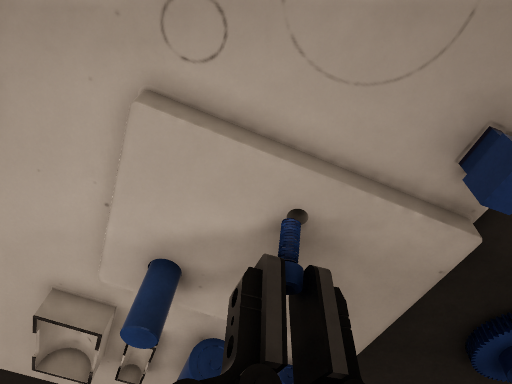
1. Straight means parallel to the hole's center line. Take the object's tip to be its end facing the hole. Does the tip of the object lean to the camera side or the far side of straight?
It leans to the camera side, by 17°.

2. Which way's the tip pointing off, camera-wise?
Toward the camera.

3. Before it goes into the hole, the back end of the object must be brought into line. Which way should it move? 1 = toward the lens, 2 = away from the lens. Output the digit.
1

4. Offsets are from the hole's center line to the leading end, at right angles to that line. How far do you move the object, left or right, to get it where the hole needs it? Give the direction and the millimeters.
2.6 mm right

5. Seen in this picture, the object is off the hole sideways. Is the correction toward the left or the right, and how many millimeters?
Toward the right, 2.6 mm

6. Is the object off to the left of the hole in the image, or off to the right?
It's off to the left.

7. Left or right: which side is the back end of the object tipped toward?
Left

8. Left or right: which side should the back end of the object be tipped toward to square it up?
Right
